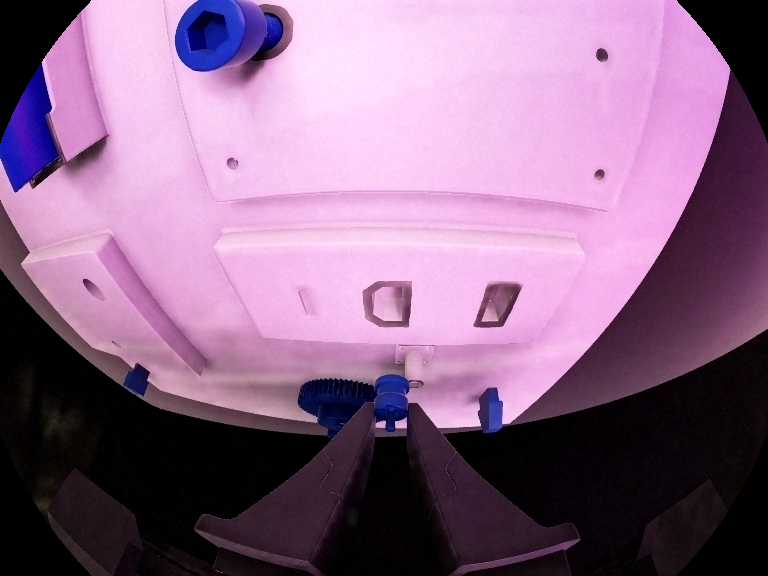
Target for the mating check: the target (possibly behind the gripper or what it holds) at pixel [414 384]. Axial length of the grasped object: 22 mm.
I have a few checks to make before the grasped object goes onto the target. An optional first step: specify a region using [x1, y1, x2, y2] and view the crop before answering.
[360, 350, 460, 450]
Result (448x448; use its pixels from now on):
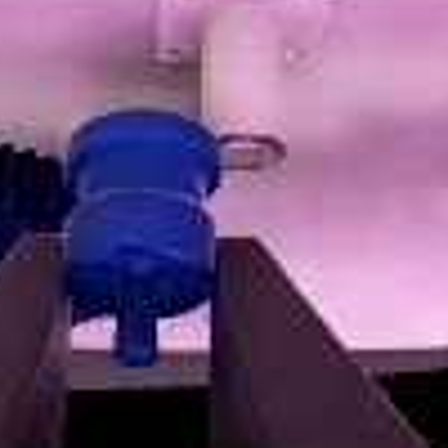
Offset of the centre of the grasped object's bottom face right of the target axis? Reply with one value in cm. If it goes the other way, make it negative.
-0.95
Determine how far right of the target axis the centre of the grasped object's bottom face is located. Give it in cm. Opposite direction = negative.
-0.95
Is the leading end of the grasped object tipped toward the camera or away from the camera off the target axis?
away
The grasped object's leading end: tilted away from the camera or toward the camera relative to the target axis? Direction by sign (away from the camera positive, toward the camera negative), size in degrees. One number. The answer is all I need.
12
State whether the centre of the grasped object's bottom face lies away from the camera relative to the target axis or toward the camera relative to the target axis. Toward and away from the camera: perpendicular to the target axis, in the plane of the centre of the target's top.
toward
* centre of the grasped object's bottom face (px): x=143, y=150
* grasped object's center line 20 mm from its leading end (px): x=135, y=337
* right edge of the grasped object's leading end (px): x=222, y=150
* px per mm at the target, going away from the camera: 4.0
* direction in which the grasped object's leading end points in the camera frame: [0.05, -0.57, 0.82]
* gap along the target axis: 0.21 cm
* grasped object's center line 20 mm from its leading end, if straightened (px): x=136, y=354
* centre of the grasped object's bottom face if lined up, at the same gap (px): x=243, y=175
